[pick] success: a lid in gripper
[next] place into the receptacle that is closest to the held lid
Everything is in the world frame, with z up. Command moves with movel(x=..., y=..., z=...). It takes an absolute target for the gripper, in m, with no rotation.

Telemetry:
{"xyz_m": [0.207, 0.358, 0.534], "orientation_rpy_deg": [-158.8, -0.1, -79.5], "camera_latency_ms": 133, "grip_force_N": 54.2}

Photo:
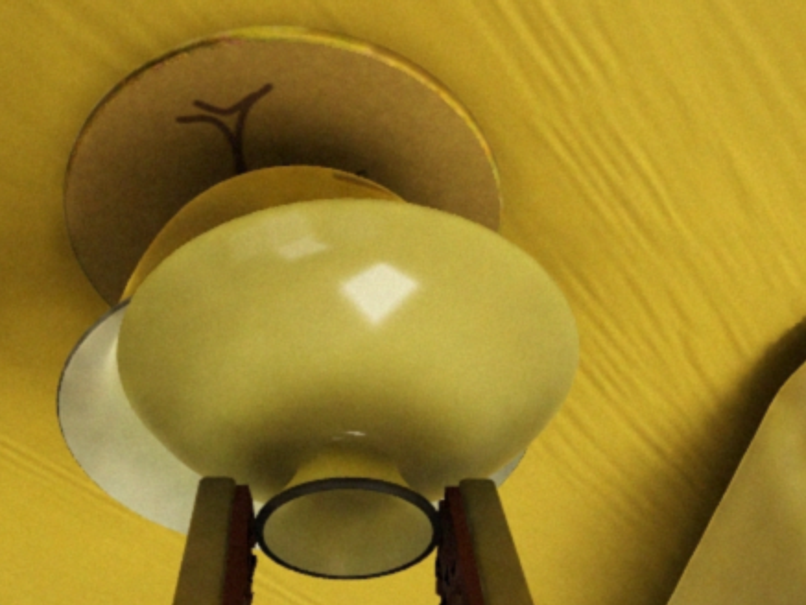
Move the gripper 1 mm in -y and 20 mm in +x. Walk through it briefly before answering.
Now at [0.207, 0.358, 0.534]
Move by [0.020, -0.001, 0.000]
x: 0.207 + 0.020 = 0.227
y: 0.358 - 0.001 = 0.357
z: 0.534 + 0.000 = 0.534
So: movel(x=0.227, y=0.357, z=0.534)

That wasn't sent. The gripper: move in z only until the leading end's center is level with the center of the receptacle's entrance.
movel(x=0.207, y=0.358, z=0.527)
